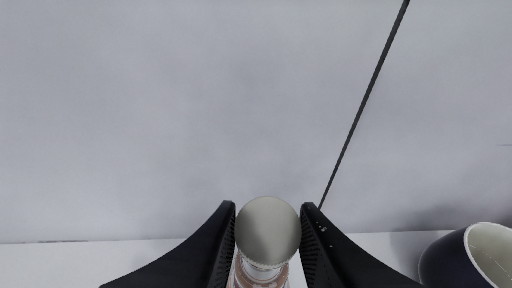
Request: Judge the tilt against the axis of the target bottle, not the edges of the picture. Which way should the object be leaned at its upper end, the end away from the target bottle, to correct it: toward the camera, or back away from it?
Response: Back away from it
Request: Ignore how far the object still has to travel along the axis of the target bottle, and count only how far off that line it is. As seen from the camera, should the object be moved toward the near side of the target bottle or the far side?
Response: far
